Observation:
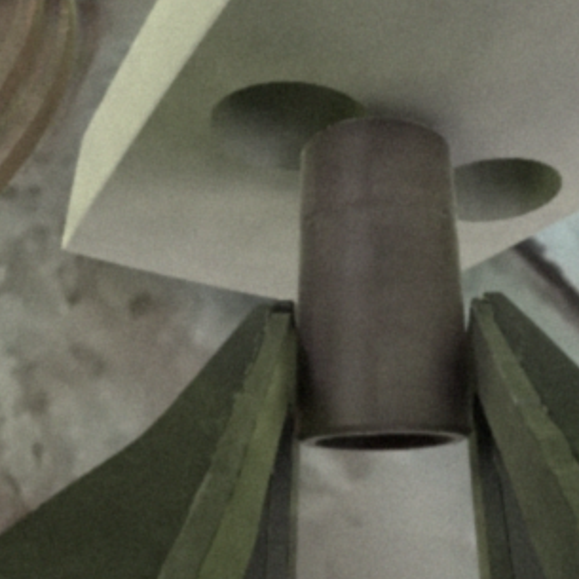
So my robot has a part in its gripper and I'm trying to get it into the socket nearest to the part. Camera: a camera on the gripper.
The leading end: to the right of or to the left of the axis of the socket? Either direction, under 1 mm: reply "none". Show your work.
Leading end at (376, 153), socket at (291, 130)
Gap along the axis ≈ 1.2 mm
Pushed straight in, it lands at (375, 145)
Its miss has a component of 84.8 px right
Scale that way ≈ 6.8 px/mm
Offset = 84.8 / 6.8 = 12.5 mm
Answer: Right

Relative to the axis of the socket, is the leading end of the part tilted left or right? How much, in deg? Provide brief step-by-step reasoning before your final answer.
Leading end at (376, 153)
30 mm back along its center line: (381, 350)
If it were straight, that would be at (382, 350)
The difference has a component of 0.6 px left
At about 7.67 px/mm, that's 0.6 / 7.67 = 0.1 mm
Its tail end leans asin(0.1 / 30) = 0° that way
Answer: 0°

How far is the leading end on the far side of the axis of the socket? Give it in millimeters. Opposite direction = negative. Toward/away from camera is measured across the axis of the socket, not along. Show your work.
Leading end at (376, 153), socket at (291, 130)
Gap along the axis ≈ 1.2 mm
Pushed straight in, it lands at (375, 145)
Its miss has a component of 15.2 px to the far side
Scale that way ≈ 3.54 px/mm
Offset = 15.2 / 3.54 = 4.3 mm
Answer: 4.3

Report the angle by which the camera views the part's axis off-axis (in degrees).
60°

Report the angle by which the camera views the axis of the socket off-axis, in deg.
58°
